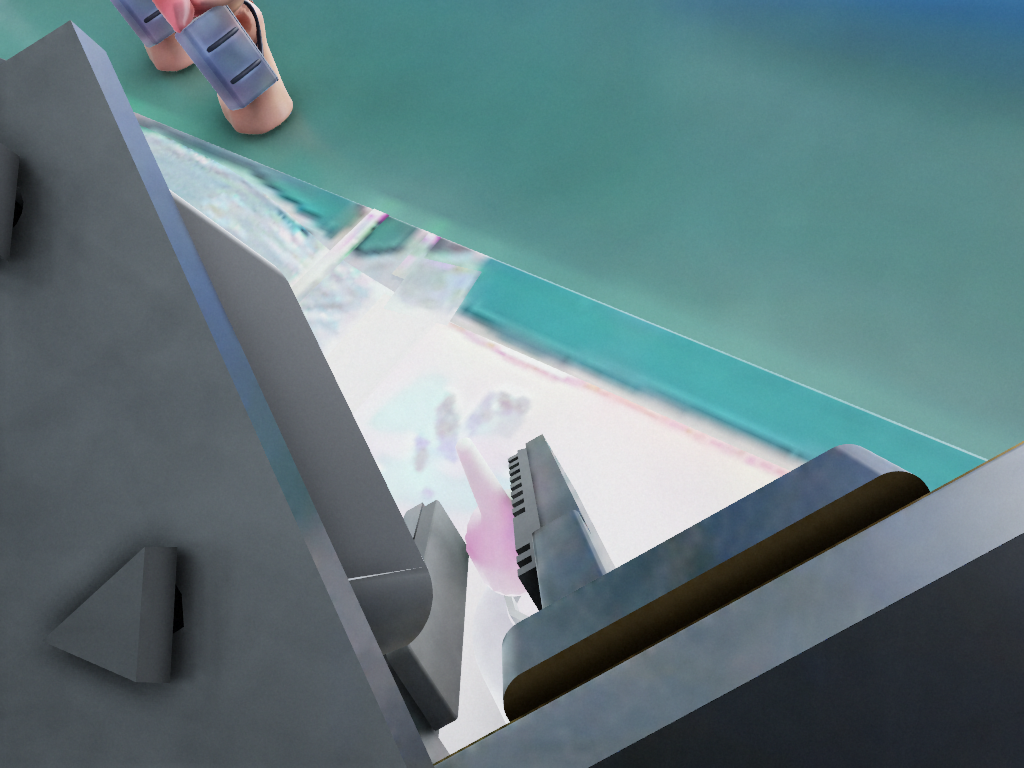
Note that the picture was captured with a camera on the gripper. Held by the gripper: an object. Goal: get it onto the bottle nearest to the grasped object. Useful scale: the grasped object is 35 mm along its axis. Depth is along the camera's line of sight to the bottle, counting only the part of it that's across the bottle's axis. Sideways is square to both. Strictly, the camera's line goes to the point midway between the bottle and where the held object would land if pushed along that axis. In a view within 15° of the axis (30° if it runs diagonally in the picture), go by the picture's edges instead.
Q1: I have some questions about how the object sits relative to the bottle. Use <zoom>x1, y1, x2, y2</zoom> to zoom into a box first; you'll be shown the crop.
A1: <zoom>410, 390, 700, 680</zoom>
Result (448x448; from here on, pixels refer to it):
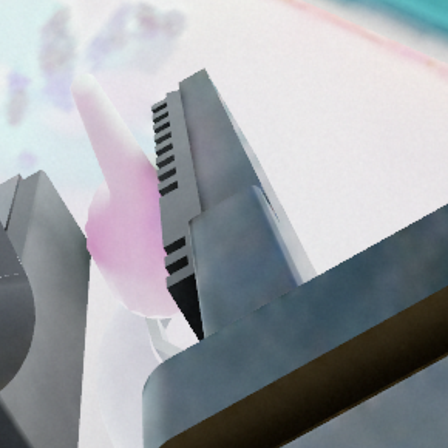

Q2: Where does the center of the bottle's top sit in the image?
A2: (192, 314)

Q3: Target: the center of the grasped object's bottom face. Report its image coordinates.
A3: (171, 258)

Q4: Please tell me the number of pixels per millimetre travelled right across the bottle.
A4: 7.9

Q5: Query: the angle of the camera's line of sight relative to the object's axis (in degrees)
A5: 34°

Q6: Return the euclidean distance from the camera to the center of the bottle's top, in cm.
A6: 16.4 cm

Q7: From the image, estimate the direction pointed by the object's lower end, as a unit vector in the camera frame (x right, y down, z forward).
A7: [0.28, 0.65, 0.70]

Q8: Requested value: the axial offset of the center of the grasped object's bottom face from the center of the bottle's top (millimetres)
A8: 13.2 mm

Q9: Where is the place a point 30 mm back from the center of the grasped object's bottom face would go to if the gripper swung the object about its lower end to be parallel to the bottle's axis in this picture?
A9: (108, 135)

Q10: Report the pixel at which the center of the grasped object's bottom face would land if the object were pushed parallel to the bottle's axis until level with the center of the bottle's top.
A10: (192, 300)

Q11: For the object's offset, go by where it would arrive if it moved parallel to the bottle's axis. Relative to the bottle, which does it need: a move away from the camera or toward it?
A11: toward

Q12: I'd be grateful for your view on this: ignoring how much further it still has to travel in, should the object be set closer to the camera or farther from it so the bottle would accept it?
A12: closer

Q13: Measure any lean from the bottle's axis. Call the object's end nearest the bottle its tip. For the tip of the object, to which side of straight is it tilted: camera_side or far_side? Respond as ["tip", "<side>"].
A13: ["tip", "camera_side"]

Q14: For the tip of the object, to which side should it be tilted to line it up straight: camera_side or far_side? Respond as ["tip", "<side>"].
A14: ["tip", "far_side"]
